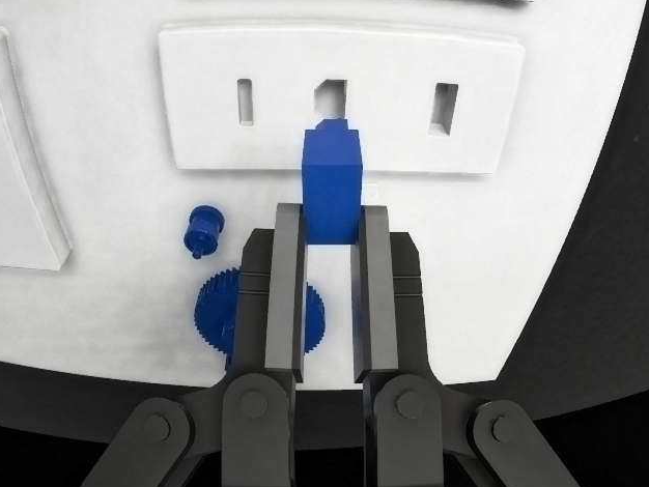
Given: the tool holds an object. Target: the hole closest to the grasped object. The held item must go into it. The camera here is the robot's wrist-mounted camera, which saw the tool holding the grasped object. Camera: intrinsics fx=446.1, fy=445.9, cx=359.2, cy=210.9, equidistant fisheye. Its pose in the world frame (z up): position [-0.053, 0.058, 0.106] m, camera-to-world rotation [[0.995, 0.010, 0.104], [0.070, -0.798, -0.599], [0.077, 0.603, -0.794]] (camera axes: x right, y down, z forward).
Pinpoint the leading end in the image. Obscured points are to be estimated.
(331, 147)
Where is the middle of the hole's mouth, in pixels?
(329, 106)
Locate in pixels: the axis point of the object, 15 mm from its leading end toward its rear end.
(331, 178)
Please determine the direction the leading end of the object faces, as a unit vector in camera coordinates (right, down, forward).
[-0.06, -0.60, 0.80]
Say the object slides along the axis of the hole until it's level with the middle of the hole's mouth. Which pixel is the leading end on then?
(329, 102)
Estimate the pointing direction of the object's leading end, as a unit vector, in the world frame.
[0.02, -0.01, -1.00]
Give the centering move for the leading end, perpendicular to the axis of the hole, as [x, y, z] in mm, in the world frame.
[0.2, -1.6, 0.0]
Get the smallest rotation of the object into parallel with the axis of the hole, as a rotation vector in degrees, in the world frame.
[0, 1, 0]
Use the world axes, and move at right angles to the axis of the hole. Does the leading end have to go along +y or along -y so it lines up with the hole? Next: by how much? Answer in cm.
0.2 cm -y
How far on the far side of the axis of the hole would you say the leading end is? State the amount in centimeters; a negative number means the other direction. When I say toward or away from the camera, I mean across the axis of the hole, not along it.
-0.2
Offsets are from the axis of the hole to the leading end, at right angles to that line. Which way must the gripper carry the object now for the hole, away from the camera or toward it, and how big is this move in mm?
Away from the camera, 2 mm.
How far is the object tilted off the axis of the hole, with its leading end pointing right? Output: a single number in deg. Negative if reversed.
1
